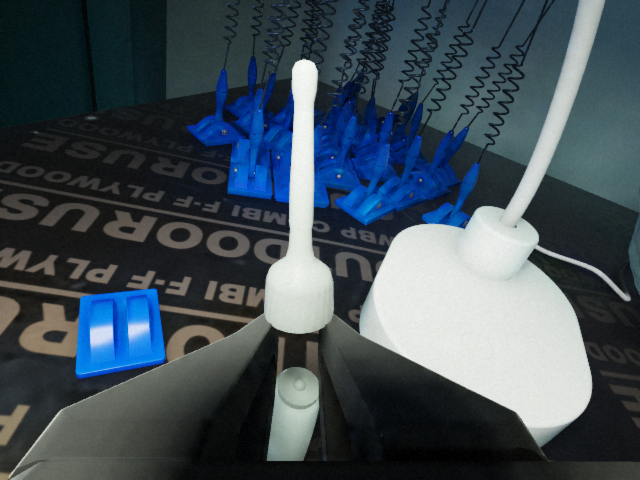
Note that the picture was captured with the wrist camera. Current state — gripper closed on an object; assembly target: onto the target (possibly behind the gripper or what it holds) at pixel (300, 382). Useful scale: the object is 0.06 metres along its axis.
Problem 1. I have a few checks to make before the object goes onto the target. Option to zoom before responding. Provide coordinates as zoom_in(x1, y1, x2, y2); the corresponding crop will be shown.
zoom_in(170, 160, 440, 430)
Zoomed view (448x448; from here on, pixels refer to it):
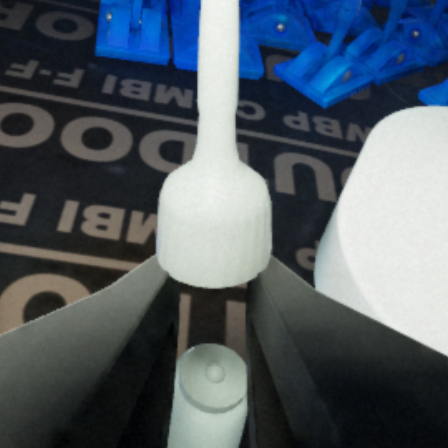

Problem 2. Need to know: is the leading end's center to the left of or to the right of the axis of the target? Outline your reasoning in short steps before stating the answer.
Leading end at (213, 253), target at (216, 369)
Gap along the axis ≈ 32.1 mm
Pushed straight on, it lands at (178, 367)
Its miss has a component of 36.4 px left
Scale that way ≈ 5.28 px/mm
Offset = 36.4 / 5.28 = 6.9 mm
Answer: Left

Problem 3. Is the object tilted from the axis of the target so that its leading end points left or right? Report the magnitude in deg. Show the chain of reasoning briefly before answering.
Leading end at (213, 253)
30 mm back along its center line: (218, 74)
If it were straight, that would be at (260, 100)
The difference has a component of 50.9 px left
At about 7.33 px/mm, that's 50.9 / 7.33 = 6.9 mm
Its rear end leans asin(6.9 / 30) = 13° that way, so its leading end points right
Answer: Right, 13 degrees

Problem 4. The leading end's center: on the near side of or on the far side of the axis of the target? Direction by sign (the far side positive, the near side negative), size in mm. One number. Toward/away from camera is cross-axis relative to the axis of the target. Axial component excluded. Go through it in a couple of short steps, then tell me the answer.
Leading end at (213, 253), target at (216, 369)
Gap along the axis ≈ 32.1 mm
Pushed straight on, it lands at (178, 367)
Its miss has a component of 11.1 px to the near side
Scale that way ≈ 4.67 px/mm
Offset = 11.1 / 4.67 = 2.4 mm
Answer: -2.4

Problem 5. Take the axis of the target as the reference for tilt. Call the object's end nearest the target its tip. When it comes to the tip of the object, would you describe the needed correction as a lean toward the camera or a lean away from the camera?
Away

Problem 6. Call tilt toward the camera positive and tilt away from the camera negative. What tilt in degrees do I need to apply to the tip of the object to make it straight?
-10°
